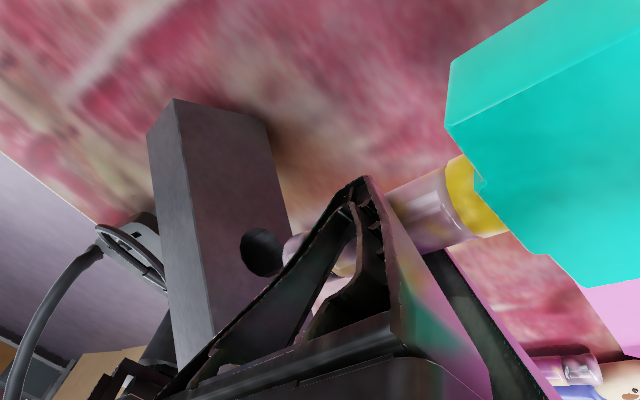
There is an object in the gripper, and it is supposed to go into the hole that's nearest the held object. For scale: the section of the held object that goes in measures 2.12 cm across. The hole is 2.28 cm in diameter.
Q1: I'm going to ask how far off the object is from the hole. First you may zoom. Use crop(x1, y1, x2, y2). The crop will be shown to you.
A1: crop(130, 10, 520, 400)
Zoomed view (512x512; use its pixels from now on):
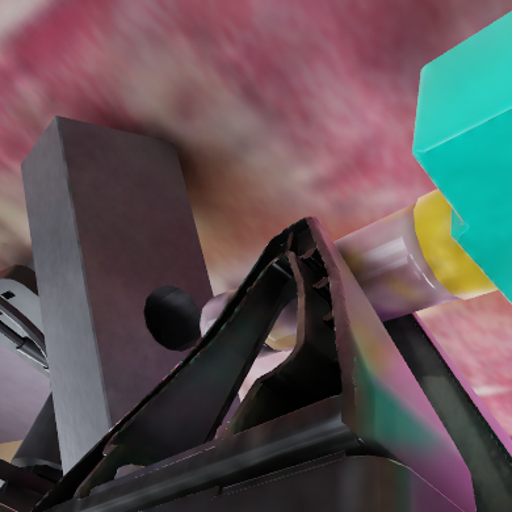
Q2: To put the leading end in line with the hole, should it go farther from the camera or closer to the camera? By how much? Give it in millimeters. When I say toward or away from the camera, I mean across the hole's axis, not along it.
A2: 6.9 mm farther
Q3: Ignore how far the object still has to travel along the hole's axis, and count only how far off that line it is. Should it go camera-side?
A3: No.
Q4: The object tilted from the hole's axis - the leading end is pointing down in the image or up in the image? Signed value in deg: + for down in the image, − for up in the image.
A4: -3.0
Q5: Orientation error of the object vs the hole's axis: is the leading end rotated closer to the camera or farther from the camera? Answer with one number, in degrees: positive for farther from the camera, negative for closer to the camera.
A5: 2.1
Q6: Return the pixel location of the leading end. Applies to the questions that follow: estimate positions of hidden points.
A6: (226, 331)
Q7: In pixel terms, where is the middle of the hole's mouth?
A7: (174, 317)
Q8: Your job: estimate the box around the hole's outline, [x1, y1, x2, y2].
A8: [143, 285, 202, 351]
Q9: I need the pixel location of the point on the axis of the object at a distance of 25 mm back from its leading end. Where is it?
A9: (289, 307)
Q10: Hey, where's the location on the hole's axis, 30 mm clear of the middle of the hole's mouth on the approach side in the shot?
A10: (232, 284)
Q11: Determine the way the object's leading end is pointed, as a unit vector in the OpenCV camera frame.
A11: [-0.66, 0.35, 0.66]
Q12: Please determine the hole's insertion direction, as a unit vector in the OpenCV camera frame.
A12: [-0.66, 0.41, 0.63]
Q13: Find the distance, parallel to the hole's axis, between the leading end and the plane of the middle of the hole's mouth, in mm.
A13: 25.9 mm
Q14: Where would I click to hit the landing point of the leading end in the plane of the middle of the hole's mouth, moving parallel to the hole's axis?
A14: (175, 356)
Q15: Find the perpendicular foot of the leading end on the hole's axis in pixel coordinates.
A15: (223, 289)
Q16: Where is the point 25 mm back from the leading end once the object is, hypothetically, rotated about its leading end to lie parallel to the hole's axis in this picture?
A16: (289, 301)
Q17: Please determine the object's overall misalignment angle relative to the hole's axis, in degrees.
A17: 3.6
